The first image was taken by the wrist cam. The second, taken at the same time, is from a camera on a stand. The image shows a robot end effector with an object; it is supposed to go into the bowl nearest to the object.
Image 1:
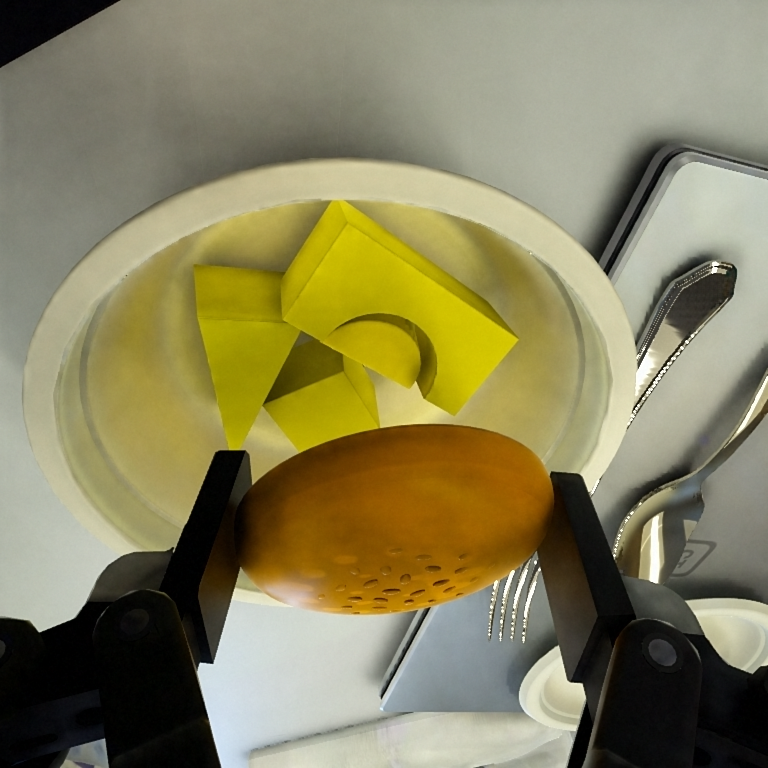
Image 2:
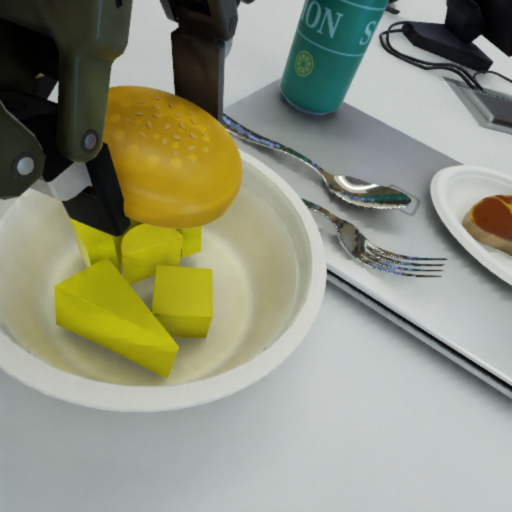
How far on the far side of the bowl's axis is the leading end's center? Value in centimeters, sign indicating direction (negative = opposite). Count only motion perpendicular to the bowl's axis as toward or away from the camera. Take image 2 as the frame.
1.16
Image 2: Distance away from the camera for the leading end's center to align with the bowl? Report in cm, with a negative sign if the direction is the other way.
-1.16
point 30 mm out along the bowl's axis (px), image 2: (166, 172)
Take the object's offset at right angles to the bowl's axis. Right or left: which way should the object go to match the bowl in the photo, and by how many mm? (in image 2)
Right, 2.6 mm
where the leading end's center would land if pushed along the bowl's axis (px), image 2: (158, 206)
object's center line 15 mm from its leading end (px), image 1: (402, 575)
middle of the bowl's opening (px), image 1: (346, 454)
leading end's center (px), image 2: (160, 161)
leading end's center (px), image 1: (392, 511)
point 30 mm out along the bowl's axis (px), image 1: (353, 550)
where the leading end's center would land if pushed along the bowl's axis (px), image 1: (380, 432)
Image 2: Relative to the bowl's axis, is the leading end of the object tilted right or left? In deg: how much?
left, 11 degrees
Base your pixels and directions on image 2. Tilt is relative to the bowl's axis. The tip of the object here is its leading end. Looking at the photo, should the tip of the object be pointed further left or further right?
It should be pointed further right.
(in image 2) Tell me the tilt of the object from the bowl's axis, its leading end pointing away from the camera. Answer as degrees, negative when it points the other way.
3
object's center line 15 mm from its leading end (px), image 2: (169, 131)
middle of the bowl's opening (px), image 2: (163, 225)
